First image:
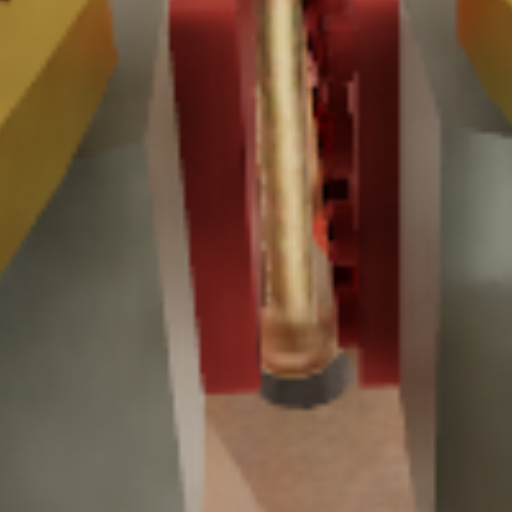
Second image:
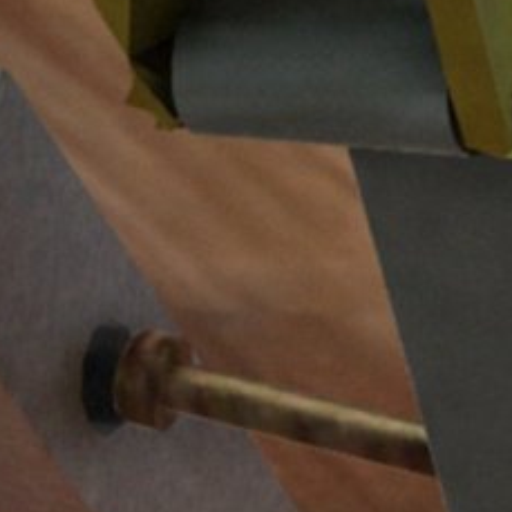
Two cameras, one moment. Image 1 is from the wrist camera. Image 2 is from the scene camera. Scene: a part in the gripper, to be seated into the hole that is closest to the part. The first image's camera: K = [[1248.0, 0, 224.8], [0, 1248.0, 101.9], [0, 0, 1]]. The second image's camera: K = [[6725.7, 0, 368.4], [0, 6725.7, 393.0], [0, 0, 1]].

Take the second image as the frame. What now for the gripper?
Tilt the part's back end 9 degrees toward the top of the picture and 6 degrees toward the viewer, pivoting on its leading end. Then slide it straight in.
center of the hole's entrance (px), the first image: (300, 372)
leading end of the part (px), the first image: (295, 358)
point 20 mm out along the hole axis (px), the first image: (290, 200)
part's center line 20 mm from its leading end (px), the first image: (285, 164)
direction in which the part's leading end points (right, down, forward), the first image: [0.06, 0.95, 0.30]
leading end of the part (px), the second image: (130, 373)
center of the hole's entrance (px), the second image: (109, 377)
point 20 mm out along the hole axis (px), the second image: (313, 392)
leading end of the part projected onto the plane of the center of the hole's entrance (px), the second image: (110, 372)
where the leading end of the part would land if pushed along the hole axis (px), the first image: (296, 374)
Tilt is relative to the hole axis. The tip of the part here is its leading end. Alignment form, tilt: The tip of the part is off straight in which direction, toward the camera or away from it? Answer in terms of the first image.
The tip is off straight by 11° toward the camera.
